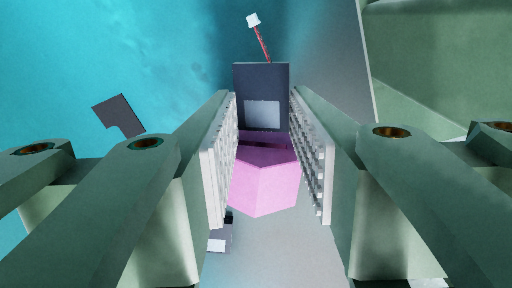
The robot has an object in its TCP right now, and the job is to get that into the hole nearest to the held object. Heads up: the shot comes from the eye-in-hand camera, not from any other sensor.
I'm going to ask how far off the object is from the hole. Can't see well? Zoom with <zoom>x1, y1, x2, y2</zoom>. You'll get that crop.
<zoom>150, 0, 380, 230</zoom>
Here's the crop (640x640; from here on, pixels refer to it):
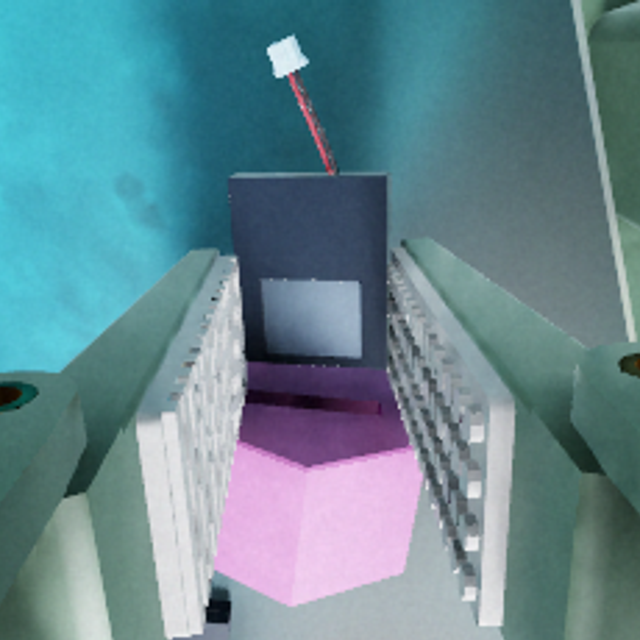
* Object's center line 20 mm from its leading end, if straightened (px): (330, 243)
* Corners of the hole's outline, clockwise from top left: (235, 388), (380, 402), (382, 416), (232, 401)
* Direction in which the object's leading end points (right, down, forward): [0.05, 0.90, 0.43]
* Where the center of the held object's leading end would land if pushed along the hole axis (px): (311, 401)
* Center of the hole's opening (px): (307, 402)

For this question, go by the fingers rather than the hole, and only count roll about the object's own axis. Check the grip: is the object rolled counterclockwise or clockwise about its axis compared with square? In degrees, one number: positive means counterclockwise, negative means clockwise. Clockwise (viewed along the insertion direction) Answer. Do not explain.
-15
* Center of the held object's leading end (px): (316, 360)

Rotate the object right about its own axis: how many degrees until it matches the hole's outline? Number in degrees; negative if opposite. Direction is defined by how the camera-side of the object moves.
14

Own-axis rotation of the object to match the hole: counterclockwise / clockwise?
Counterclockwise
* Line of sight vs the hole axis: 64°

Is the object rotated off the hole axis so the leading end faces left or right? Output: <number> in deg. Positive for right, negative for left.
9

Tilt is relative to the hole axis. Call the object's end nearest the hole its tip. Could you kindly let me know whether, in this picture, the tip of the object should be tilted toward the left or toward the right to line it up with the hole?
The tip should be tilted toward the left.
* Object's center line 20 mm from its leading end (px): (311, 242)
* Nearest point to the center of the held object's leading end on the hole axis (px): (312, 360)
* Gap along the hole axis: 8 mm
